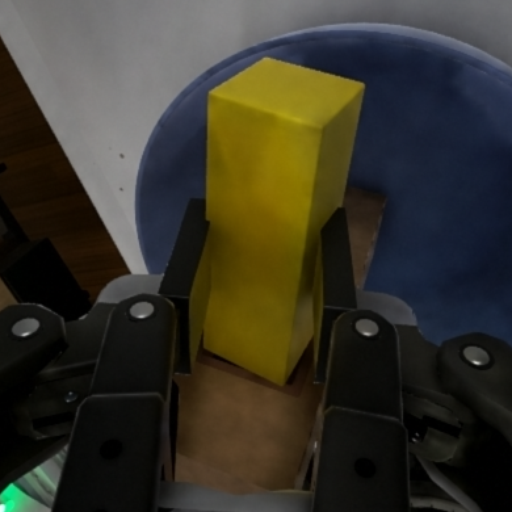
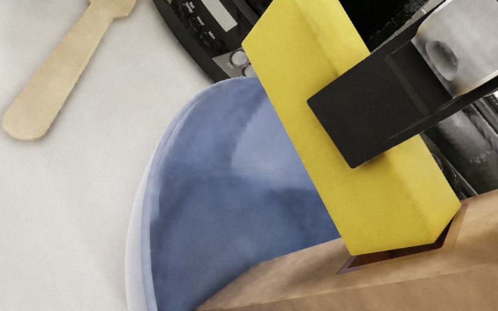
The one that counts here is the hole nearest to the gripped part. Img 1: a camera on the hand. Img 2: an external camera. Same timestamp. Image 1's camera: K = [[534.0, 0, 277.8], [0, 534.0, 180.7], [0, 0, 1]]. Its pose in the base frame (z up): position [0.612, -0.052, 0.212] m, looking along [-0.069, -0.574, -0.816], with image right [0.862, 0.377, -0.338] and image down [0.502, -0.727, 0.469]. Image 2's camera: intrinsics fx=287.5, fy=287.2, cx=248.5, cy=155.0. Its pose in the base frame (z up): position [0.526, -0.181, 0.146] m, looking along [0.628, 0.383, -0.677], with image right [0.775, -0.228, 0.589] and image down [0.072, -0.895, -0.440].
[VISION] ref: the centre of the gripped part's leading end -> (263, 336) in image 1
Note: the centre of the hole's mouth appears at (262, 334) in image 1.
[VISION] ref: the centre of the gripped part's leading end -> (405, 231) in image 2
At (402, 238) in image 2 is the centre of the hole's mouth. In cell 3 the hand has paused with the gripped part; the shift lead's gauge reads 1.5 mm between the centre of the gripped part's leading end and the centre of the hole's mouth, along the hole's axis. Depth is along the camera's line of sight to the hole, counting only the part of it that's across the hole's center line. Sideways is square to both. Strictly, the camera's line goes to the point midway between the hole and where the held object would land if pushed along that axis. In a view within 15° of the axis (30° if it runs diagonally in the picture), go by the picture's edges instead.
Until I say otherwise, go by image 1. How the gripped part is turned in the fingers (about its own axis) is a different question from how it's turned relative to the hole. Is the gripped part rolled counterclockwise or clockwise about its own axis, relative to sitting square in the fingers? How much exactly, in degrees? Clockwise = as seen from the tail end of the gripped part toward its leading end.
Clockwise, 24°
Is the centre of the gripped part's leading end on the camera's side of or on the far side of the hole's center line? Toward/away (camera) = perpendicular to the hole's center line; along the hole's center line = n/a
Camera's side
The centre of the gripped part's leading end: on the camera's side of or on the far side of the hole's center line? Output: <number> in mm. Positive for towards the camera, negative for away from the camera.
2
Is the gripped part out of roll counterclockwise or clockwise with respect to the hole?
Clockwise
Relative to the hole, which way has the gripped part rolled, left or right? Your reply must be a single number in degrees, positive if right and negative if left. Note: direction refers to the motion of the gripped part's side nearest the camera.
-7
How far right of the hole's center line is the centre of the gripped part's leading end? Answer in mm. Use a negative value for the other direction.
0
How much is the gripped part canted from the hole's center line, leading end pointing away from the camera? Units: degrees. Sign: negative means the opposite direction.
2
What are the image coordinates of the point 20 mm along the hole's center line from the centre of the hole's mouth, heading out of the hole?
(268, 285)
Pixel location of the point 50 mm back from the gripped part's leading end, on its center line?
(277, 200)
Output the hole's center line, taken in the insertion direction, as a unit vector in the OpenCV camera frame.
[-0.09, 0.85, 0.52]
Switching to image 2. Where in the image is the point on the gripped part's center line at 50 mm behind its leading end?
(328, 92)
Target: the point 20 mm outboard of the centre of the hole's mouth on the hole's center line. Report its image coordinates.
(368, 181)
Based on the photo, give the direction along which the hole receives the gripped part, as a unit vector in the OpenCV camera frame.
[0.46, 0.87, -0.17]
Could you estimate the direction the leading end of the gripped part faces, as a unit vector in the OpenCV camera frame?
[0.43, 0.89, -0.16]
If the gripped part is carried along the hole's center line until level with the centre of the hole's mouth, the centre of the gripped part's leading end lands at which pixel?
(408, 236)
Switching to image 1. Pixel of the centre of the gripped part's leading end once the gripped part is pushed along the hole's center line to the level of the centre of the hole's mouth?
(262, 339)
